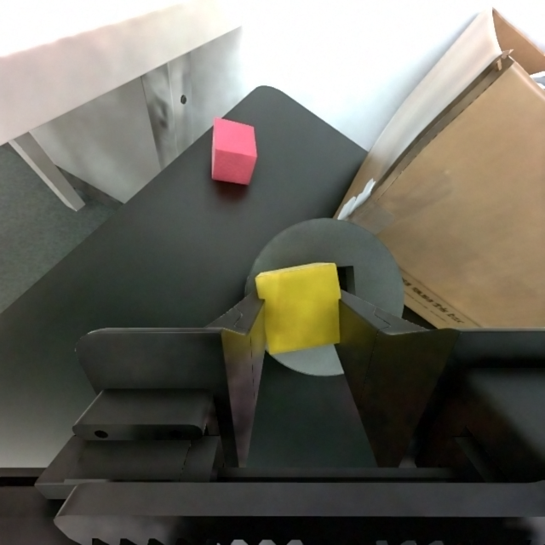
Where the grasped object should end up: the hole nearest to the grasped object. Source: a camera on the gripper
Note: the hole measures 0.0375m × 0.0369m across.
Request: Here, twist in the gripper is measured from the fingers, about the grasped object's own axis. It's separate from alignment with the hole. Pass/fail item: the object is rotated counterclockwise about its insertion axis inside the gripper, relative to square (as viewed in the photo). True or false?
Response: True
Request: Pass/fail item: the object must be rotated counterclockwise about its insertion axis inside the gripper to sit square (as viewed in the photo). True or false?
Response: False
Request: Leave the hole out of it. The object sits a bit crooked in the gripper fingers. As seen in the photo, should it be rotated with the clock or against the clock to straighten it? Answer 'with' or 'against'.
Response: with
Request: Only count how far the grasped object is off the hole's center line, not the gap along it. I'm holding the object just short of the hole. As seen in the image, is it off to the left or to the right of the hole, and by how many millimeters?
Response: To the left, 19 mm
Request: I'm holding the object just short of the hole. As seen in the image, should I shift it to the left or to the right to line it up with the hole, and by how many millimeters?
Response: To the right, 19 mm
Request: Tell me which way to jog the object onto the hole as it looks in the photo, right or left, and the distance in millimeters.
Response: Right, 19 millimeters
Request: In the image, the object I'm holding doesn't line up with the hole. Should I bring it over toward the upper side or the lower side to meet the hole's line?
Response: lower
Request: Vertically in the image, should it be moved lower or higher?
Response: Lower
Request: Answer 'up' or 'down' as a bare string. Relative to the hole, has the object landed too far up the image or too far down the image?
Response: up
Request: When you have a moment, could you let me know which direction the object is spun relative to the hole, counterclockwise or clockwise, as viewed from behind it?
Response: Counterclockwise
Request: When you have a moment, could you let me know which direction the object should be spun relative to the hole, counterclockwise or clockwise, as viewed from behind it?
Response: Clockwise
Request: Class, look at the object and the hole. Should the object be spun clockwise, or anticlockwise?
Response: clockwise
